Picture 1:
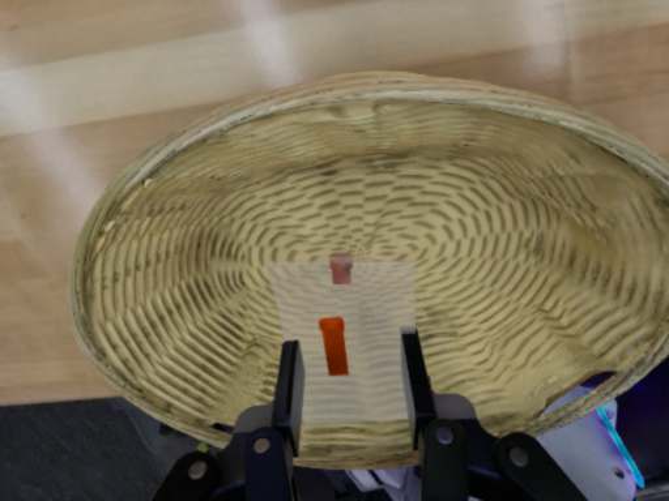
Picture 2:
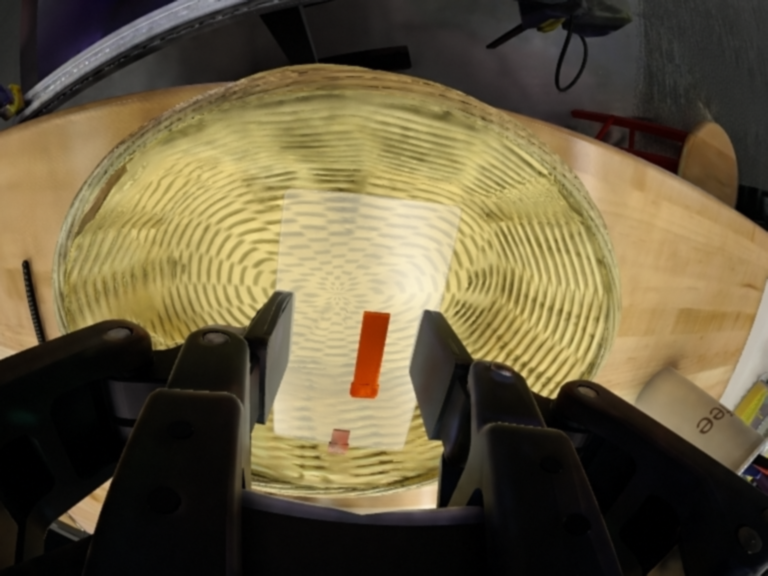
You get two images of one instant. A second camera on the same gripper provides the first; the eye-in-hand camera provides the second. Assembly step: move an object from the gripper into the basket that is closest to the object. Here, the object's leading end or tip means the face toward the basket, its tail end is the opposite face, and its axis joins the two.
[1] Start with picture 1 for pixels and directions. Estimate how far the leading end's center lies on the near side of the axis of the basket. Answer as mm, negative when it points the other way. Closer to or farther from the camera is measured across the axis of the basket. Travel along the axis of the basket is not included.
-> -12.0
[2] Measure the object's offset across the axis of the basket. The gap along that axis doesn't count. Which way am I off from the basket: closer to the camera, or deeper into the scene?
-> Deeper into the scene.
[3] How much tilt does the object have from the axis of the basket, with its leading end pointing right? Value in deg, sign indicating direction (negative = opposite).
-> -1
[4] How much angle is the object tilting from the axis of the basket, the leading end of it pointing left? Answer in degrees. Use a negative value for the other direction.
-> 1
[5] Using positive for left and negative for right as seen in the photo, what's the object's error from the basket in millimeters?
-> +3.8 mm
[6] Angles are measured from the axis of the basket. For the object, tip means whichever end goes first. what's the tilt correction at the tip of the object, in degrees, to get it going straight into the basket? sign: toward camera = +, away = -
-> -5°
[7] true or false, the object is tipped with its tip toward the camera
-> true
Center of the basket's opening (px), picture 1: (361,321)
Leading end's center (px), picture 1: (351,351)
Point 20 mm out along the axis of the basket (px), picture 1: (361,358)
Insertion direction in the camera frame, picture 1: [0.05, -0.49, 0.87]
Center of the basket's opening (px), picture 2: (334,362)
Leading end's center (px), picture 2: (352,341)
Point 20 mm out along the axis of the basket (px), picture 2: (332,402)
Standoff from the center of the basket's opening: 3.9 mm
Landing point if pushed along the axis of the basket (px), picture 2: (352,334)
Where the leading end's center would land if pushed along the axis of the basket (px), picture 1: (351,345)
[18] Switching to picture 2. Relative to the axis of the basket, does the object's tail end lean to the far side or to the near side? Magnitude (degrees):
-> 5° to the near side
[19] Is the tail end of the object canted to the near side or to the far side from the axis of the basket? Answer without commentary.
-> Near side
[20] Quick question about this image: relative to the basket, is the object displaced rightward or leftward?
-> It's displaced rightward.
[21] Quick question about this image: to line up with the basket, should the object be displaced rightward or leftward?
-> It should be displaced leftward.
